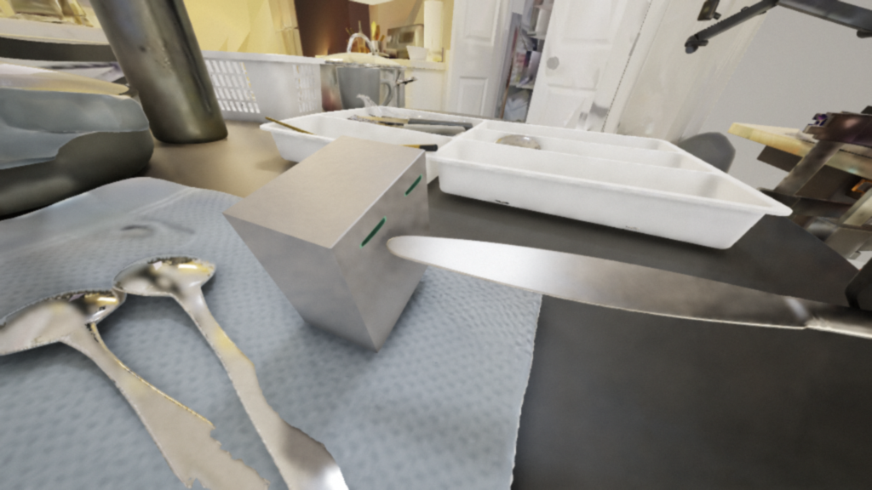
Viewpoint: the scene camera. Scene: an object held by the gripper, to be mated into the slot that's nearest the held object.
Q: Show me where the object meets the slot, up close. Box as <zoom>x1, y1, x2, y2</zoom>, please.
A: <zoom>330, 150, 500, 320</zoom>
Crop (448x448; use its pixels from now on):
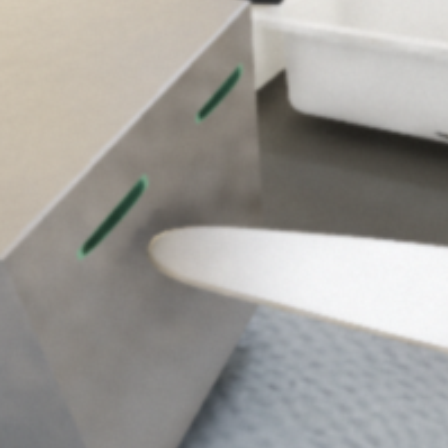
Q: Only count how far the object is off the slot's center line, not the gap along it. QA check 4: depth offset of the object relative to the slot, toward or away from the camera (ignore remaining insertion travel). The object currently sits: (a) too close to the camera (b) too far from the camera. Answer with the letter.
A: b
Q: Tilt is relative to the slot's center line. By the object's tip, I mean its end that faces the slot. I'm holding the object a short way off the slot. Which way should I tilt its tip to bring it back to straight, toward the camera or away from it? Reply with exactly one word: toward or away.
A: away
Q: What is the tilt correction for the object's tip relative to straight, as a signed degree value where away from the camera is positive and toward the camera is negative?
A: +10°
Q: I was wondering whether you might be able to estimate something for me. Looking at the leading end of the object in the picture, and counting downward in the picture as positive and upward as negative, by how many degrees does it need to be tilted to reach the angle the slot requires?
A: -7°
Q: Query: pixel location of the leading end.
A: (148, 246)
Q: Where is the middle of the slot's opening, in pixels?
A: (115, 217)
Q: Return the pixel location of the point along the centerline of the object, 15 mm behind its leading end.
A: (270, 267)
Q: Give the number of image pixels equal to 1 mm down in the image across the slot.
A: 8.7
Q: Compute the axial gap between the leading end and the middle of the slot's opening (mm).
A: 2.6
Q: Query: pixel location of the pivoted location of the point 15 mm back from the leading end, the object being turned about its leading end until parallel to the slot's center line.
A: (262, 280)
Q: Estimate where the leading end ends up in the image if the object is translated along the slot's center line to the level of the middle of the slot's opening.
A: (129, 240)
